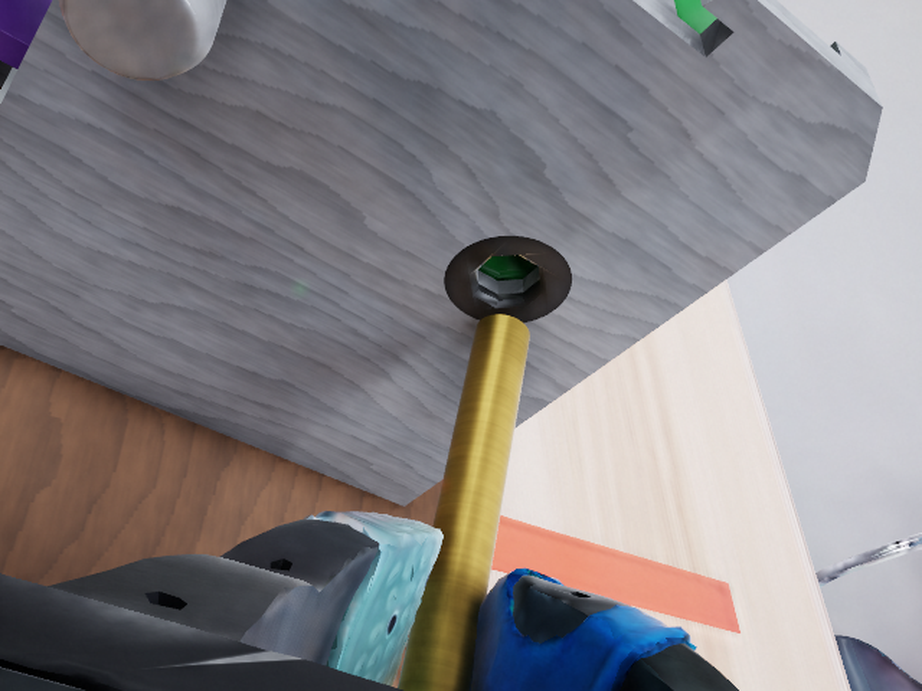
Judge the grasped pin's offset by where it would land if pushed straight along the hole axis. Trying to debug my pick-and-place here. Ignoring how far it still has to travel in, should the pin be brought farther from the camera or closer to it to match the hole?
Closer
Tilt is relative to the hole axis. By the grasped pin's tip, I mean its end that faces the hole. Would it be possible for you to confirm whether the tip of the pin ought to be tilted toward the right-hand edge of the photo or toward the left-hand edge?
It ought to be tilted toward the left-hand edge.
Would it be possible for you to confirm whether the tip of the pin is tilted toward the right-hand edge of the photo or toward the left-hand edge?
It is tilted toward the right-hand edge.
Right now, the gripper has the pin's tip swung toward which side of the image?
Right
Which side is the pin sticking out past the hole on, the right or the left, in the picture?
left
